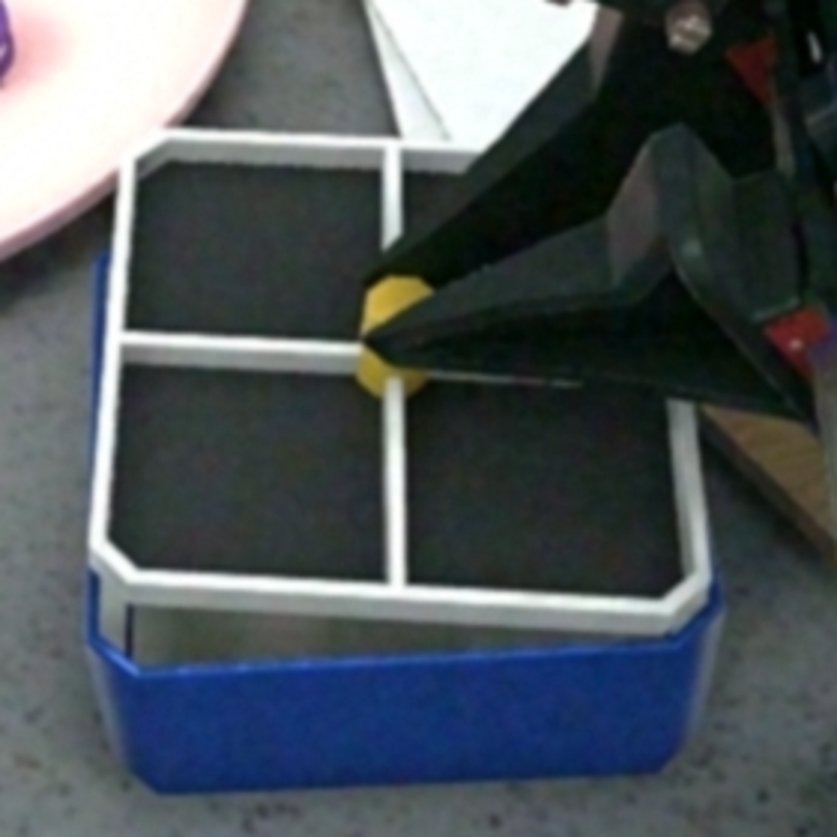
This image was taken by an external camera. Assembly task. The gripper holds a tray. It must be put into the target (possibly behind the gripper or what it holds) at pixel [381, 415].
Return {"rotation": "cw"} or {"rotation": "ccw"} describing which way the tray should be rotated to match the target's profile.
{"rotation": "ccw"}
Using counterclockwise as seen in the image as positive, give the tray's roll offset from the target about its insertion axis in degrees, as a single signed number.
-3
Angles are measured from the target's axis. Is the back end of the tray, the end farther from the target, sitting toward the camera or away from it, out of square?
Toward the camera
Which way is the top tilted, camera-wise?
Toward the camera.
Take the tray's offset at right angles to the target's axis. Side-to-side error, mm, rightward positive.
1.8 mm
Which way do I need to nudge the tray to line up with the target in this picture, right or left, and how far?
Left, 1.8 mm
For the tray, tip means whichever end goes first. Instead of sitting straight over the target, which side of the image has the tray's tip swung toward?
Left
